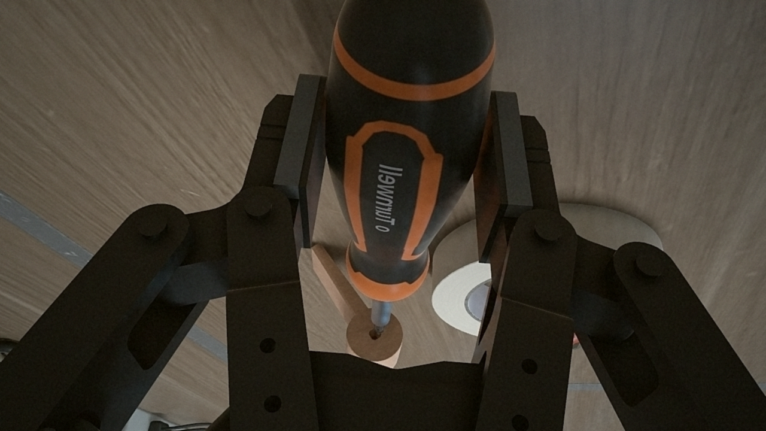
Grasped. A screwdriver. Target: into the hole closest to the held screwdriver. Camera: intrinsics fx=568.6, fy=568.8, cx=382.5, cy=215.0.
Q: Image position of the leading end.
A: (378, 332)

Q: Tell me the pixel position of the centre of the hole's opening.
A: (374, 333)

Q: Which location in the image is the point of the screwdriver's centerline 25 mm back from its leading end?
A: (381, 313)

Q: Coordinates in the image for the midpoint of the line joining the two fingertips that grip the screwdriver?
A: (403, 125)

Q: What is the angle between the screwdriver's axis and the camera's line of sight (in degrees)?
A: 20

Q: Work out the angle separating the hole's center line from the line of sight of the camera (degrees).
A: 20

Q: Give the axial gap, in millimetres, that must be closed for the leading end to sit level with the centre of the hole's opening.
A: 6.8 mm

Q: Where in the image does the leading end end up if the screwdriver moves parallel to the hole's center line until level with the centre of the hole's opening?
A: (377, 337)

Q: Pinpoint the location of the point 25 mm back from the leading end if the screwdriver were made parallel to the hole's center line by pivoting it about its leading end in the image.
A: (381, 312)

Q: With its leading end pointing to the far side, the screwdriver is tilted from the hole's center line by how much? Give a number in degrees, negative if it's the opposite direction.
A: +1

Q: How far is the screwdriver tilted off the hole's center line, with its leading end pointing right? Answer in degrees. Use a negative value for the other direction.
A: +1

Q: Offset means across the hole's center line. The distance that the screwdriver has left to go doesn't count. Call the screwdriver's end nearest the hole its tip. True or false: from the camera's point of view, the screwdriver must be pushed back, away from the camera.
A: True
